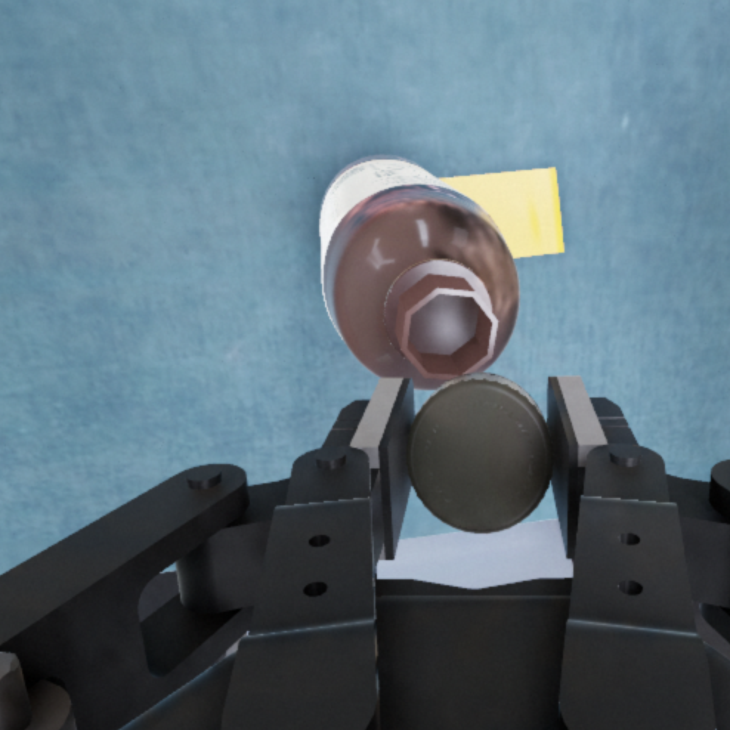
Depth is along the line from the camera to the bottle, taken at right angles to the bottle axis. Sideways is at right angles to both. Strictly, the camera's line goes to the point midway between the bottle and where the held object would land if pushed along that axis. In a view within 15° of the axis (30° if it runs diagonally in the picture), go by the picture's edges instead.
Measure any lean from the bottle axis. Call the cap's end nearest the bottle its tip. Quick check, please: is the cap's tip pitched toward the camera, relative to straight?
No
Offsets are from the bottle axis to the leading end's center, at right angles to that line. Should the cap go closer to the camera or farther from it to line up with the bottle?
Closer
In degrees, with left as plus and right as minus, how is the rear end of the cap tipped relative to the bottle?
+4°
